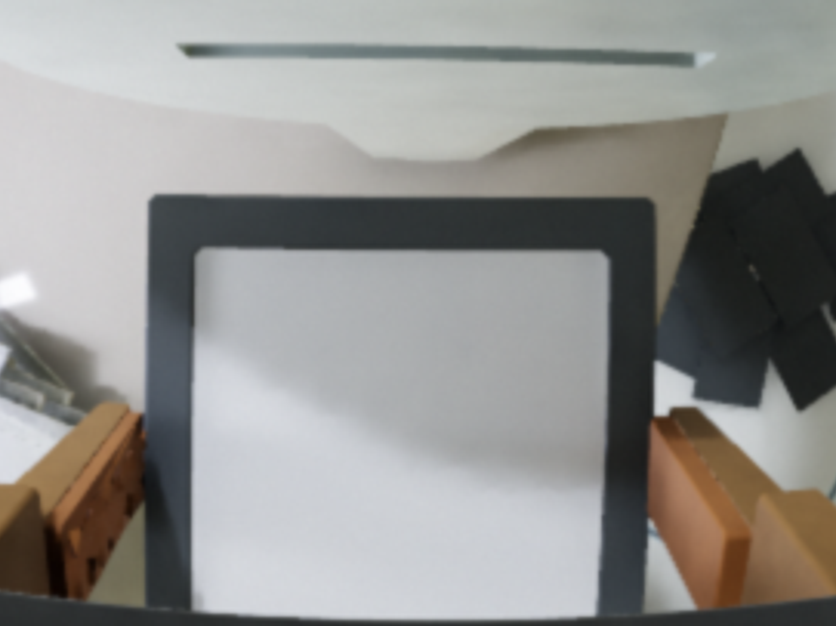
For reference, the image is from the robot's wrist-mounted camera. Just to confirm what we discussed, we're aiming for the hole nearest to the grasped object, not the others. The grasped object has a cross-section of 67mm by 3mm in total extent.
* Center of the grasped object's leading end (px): (402, 197)
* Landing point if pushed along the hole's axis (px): (405, 52)
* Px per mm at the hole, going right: 7.5
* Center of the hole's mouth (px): (448, 53)
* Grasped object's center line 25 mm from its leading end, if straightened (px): (397, 389)
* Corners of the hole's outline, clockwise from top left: (174, 43), (718, 54), (700, 67), (187, 57)
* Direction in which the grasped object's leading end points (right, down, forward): [0.02, -0.99, 0.12]
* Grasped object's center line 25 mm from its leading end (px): (400, 389)

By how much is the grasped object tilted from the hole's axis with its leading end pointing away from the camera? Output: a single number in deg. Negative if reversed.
0
